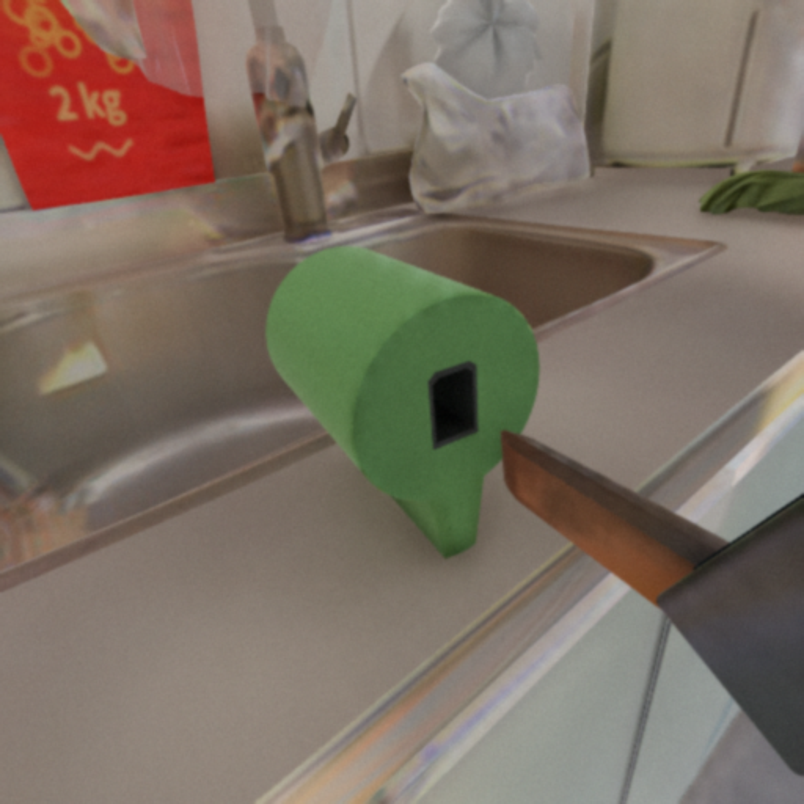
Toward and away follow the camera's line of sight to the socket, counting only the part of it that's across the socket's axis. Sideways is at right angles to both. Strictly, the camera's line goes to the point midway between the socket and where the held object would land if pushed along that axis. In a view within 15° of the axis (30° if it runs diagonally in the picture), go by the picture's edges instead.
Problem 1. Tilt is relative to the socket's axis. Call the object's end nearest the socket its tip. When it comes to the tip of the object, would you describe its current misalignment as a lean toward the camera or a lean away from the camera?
Away
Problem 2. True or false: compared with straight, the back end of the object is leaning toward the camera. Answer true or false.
true
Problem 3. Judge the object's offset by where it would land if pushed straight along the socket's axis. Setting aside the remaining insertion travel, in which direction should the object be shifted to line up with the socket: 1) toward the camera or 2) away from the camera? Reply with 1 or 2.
1
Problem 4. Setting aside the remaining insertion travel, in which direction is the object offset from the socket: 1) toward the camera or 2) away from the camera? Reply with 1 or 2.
2
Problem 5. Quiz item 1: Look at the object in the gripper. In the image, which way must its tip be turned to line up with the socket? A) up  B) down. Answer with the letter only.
A
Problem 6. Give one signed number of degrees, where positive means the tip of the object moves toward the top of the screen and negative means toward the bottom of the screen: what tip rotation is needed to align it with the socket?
3
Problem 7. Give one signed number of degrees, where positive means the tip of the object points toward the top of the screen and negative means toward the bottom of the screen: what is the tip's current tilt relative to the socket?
-3
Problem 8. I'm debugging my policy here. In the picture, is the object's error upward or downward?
Downward
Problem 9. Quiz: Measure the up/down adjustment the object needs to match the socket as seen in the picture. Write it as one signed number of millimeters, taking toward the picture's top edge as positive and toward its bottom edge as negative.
+2 mm
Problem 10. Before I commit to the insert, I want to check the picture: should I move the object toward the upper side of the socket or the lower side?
Move it toward the upper side in the picture.
